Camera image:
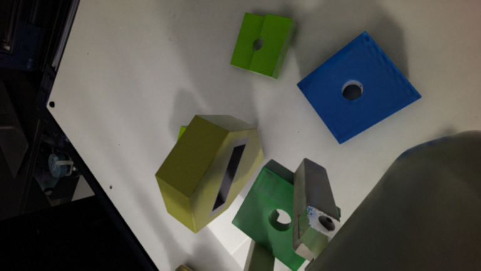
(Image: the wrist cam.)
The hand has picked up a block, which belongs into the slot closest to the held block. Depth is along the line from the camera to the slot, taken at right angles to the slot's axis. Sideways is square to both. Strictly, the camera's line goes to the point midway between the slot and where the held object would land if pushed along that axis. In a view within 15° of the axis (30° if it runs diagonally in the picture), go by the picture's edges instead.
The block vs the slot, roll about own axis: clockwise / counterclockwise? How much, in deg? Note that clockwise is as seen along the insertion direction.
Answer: 3° counterclockwise
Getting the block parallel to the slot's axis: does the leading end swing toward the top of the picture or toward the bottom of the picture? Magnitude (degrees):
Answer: 5° down
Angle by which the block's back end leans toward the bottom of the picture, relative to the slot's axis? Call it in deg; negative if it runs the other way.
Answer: 5
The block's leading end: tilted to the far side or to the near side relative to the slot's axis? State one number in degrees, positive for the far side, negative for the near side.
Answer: -7
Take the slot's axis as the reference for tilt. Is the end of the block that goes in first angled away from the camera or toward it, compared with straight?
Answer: toward
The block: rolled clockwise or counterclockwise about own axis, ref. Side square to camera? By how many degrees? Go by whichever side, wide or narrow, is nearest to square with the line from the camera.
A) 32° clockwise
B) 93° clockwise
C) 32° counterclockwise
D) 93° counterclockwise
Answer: C
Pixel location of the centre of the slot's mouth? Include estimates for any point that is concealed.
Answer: (229, 177)
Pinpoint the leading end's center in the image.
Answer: (251, 190)
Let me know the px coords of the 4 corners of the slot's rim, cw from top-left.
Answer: (234, 147), (246, 143), (224, 202), (211, 211)
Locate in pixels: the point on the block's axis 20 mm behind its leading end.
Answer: (272, 205)
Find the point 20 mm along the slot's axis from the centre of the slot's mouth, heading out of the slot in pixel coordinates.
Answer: (248, 189)
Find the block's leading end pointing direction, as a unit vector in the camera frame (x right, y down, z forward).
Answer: [-0.81, -0.51, 0.28]
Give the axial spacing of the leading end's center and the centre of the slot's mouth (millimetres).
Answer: 22.4
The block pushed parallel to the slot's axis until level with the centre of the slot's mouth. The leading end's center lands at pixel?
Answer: (228, 177)
